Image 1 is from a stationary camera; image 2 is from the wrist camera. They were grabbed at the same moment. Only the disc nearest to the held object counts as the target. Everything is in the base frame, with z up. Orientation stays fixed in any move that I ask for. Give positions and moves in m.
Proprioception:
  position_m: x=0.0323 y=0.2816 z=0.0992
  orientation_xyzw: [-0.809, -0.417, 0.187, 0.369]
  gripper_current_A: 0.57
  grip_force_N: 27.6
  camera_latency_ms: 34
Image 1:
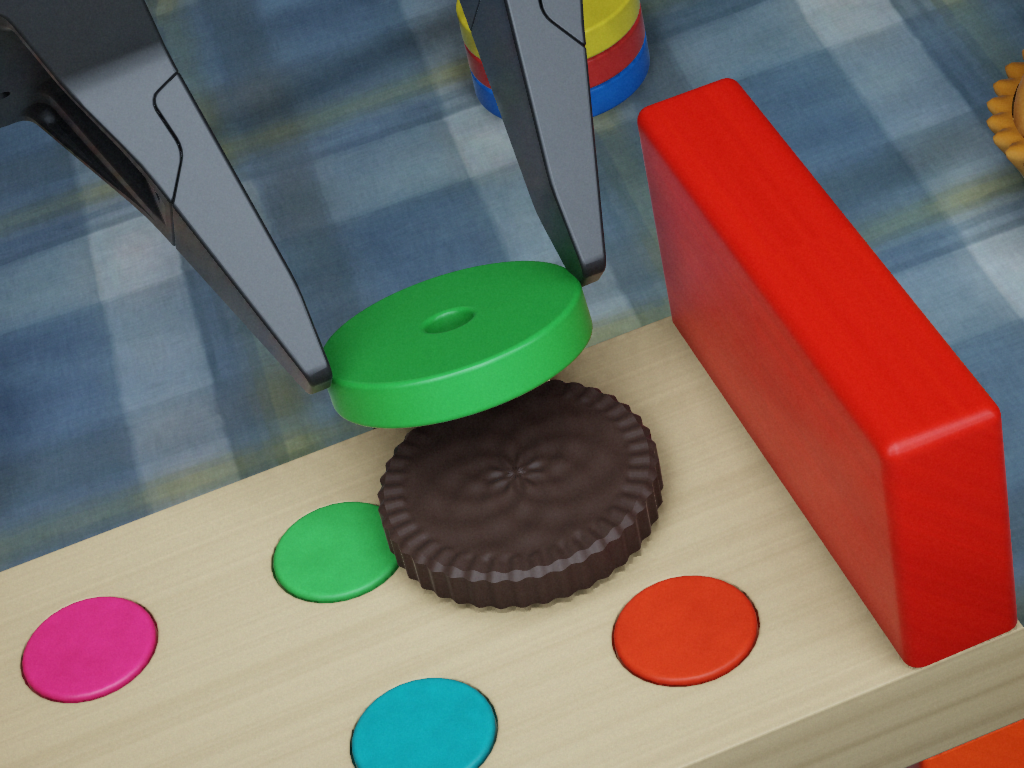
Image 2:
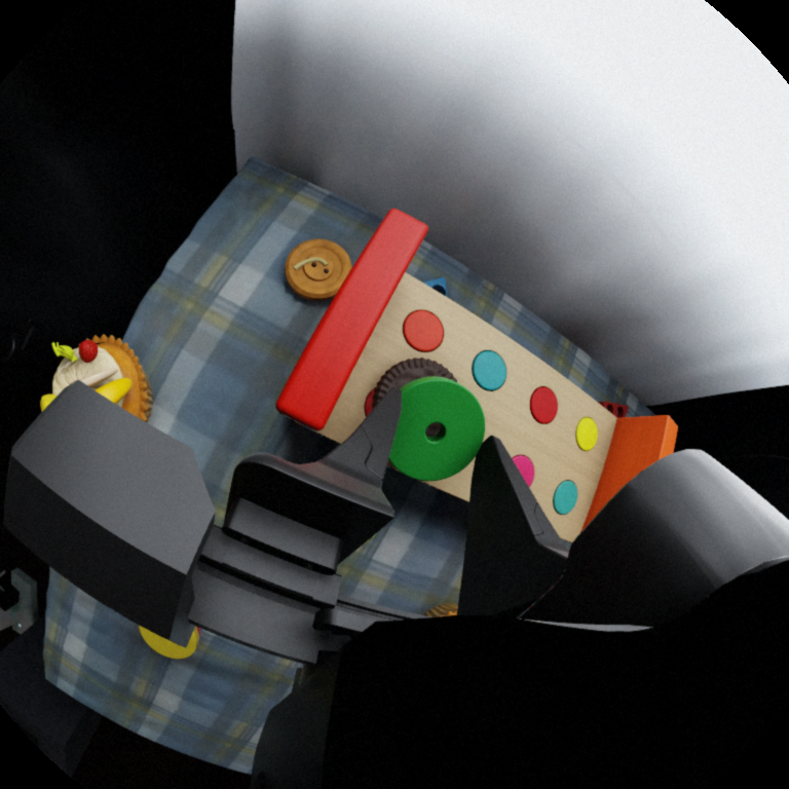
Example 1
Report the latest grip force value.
27.6 N

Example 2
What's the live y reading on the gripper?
0.2816
